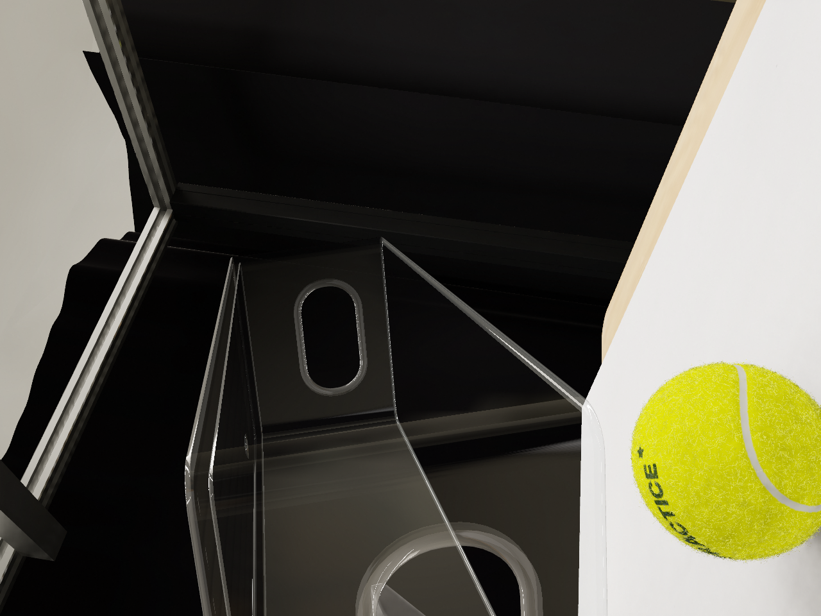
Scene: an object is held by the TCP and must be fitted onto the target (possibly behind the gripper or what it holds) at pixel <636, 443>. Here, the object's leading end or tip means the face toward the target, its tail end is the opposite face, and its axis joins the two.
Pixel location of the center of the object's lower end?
[449, 416]
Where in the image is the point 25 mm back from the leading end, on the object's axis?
[378, 427]
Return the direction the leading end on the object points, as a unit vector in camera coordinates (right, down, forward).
[0.98, -0.12, 0.17]
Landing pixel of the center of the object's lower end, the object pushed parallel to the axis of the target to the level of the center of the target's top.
[636, 445]
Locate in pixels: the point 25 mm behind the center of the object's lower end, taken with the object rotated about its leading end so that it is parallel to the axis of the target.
[378, 406]
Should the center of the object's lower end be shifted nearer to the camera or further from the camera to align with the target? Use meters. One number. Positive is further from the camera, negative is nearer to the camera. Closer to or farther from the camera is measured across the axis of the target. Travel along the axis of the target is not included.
-0.0005
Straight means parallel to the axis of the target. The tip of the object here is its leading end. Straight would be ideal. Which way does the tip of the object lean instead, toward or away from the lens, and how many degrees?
Away from the lens, 11°
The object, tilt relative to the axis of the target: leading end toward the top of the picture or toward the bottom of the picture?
up
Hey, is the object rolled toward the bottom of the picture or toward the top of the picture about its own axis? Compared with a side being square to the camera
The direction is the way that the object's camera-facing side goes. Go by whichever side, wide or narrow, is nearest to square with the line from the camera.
down
